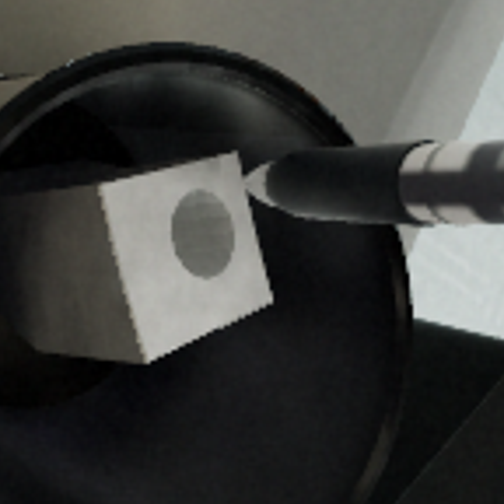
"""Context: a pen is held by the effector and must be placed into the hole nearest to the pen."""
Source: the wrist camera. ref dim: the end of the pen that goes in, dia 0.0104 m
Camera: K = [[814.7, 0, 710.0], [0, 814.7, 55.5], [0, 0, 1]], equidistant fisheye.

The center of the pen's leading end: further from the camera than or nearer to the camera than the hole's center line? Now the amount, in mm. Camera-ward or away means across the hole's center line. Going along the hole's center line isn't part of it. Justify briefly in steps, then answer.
Leading end at [249, 183], hole at [203, 234]
Gap along the axis ≈ 10.3 mm
Pushed straight in, it lands at [212, 188]
Its miss has a component of 13.8 px further from the camera
Scale that way ≈ 3.91 px/mm
Offset = 13.8 / 3.91 = 3.5 mm
So: 3.5 mm further

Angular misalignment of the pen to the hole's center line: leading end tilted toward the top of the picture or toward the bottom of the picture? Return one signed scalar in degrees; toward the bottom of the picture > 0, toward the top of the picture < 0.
-4

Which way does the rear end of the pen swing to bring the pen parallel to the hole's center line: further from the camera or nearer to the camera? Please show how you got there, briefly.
If it were straight, the pen would be seen about 45° from end-on
It's seen about 26° from end-on
Its rear end leans 45 - 26 = 19° nearer to the camera, so its leading end points further from the camera
So: further
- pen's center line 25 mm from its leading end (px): [320, 183]
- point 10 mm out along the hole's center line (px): [240, 231]
